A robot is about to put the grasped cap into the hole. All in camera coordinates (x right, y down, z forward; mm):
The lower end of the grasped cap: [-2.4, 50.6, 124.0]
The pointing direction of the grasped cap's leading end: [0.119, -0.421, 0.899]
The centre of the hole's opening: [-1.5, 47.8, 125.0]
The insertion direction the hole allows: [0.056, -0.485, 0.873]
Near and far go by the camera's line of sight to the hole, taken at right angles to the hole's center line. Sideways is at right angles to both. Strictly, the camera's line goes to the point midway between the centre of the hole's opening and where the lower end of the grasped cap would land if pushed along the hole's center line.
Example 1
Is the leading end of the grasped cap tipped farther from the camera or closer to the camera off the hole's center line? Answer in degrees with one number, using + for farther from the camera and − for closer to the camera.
4
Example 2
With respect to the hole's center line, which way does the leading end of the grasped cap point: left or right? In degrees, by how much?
right, 4°
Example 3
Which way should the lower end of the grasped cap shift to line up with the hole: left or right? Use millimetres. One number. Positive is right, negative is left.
0.6
